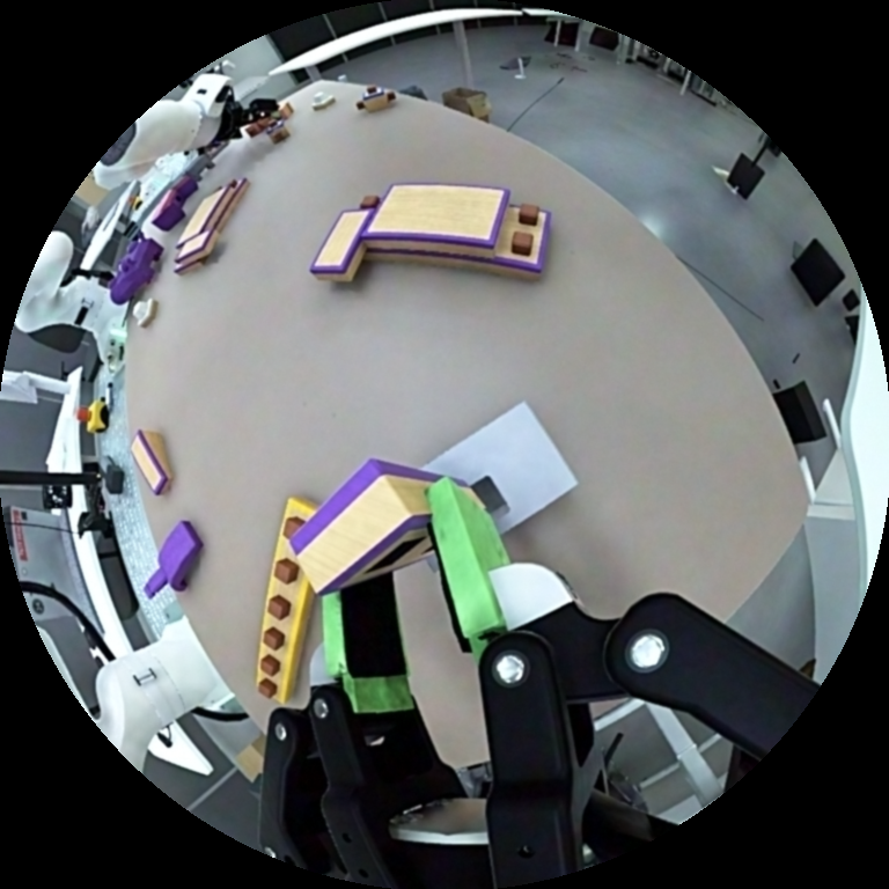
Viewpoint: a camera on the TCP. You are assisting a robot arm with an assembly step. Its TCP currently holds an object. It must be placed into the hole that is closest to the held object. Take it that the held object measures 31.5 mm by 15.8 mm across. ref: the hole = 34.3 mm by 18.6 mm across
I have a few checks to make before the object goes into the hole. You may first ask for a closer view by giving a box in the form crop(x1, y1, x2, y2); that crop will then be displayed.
crop(310, 390, 590, 670)
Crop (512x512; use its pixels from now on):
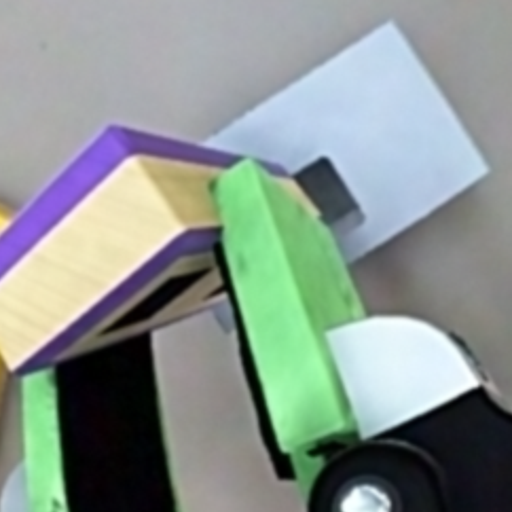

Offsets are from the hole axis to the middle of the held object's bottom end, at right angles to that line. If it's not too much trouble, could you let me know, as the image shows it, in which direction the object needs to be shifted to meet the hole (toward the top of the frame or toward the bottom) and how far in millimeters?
Toward the top of the frame, 1 mm

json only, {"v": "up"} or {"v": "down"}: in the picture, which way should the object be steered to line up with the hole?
{"v": "up"}

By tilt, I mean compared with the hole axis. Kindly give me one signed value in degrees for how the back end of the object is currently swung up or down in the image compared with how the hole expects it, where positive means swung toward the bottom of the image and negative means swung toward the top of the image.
-5°

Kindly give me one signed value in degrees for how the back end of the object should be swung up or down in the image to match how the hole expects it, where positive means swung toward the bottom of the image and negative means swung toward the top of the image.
+5°

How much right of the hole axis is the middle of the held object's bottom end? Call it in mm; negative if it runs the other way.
-7

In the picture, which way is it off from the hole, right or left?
left

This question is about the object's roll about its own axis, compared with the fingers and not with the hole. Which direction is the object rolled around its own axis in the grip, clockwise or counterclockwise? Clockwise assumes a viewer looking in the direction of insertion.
Counterclockwise

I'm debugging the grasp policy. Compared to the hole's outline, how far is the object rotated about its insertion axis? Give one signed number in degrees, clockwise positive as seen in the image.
-8°

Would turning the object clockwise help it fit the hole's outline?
Yes.

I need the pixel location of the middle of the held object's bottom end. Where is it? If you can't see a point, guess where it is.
(247, 236)

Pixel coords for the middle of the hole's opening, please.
(284, 226)

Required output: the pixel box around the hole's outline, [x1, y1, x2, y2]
[203, 153, 368, 295]

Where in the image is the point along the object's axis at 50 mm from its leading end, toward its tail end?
(117, 254)

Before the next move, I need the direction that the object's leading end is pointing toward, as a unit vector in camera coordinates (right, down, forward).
[0.34, 0.17, 0.92]

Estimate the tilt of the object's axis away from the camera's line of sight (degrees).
20°

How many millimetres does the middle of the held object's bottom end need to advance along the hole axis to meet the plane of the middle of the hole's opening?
Hard to tell from nearly end-on: probably 5 to 19 mm. A side view would help.

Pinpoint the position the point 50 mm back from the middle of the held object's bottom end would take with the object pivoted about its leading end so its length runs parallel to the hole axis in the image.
(185, 292)

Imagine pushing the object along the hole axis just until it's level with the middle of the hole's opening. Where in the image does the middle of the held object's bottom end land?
(255, 229)
